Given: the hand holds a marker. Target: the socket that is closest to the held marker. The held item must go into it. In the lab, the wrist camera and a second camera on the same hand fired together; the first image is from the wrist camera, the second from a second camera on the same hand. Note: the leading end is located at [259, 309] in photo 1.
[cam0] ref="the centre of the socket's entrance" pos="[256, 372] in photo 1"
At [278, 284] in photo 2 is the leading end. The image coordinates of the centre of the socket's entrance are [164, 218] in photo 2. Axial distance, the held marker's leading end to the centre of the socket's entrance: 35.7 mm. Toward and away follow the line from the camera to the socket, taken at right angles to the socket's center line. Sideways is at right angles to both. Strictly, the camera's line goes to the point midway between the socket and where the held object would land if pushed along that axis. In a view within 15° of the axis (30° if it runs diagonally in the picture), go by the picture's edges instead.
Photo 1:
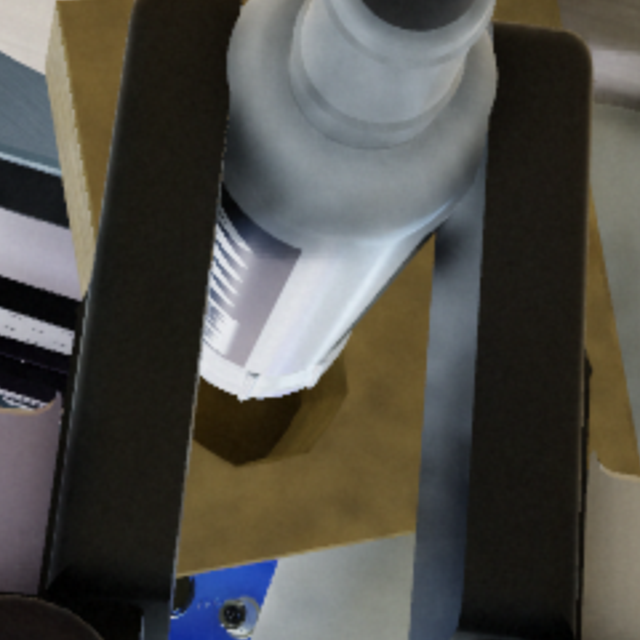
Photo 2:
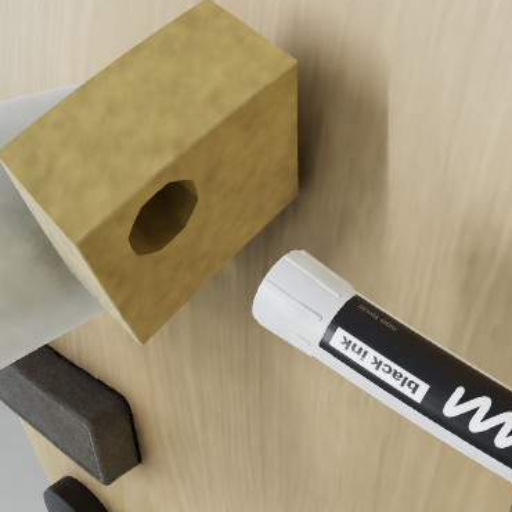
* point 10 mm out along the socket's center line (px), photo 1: [268, 367]
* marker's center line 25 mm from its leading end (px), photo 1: [278, 270]
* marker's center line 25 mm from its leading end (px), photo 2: [366, 344]
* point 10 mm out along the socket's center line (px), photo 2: [190, 241]
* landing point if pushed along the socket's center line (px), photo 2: [176, 195]
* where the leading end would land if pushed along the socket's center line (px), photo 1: [216, 336]
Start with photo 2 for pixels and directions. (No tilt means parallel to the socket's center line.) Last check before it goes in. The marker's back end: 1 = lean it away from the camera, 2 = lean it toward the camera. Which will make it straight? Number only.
1
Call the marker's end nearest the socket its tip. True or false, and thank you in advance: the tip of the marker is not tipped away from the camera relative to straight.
False
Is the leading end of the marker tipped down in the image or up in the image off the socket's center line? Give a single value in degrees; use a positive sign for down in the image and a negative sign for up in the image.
+5
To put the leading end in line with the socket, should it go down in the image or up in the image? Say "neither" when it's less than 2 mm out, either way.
down
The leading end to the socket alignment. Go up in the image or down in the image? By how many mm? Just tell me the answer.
6.1 mm down
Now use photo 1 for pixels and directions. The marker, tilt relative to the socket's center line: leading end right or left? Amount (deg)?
5° right
